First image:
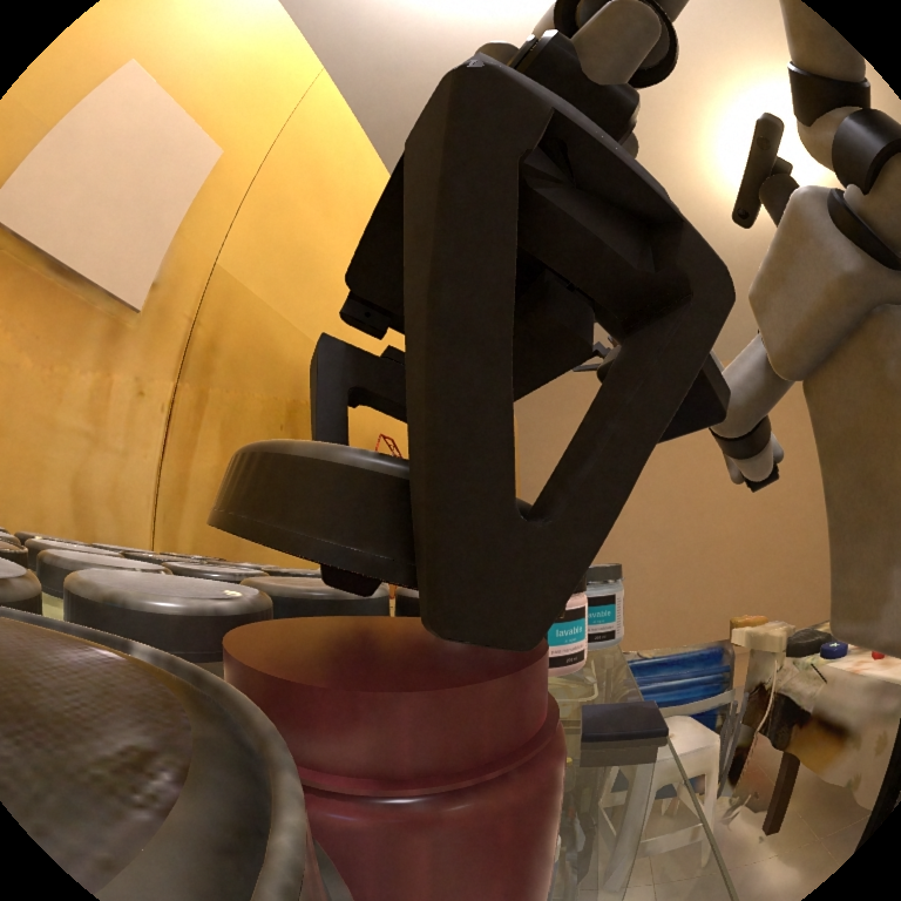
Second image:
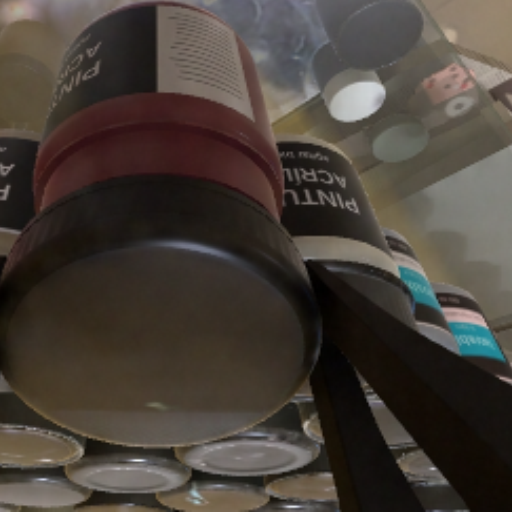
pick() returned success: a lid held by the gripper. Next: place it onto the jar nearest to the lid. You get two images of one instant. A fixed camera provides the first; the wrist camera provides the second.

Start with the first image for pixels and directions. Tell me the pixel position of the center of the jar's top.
(385, 640)

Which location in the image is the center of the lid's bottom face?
(382, 581)

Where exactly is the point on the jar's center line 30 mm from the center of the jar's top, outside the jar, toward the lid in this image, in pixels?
(387, 487)

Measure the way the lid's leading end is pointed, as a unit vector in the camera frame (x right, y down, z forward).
[-0.22, 0.91, -0.36]

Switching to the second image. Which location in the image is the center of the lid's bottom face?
(153, 300)

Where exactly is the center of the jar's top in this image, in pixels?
(157, 256)

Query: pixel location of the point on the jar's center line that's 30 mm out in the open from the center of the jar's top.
(158, 385)

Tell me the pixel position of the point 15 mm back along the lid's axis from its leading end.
(154, 358)

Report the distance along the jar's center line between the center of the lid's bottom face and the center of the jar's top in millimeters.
11.6 mm

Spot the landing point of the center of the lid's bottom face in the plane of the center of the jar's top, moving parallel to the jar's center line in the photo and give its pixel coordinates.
(153, 257)

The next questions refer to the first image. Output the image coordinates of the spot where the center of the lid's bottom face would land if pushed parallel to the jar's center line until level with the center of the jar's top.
(382, 639)

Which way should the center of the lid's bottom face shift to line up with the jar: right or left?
Right

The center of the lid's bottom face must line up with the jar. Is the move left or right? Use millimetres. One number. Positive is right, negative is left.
+0.6

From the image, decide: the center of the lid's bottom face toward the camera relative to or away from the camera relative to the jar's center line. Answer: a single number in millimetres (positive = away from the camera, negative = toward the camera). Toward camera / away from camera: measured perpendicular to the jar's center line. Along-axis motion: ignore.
+0.8

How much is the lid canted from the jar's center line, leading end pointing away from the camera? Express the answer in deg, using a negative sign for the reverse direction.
-4.2

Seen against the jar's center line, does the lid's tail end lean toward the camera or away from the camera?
Away

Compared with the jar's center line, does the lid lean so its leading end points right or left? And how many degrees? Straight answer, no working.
Left, 13.6 deg

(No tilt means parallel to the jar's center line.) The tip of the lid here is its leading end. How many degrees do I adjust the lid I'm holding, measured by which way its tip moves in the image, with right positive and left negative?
13.6°
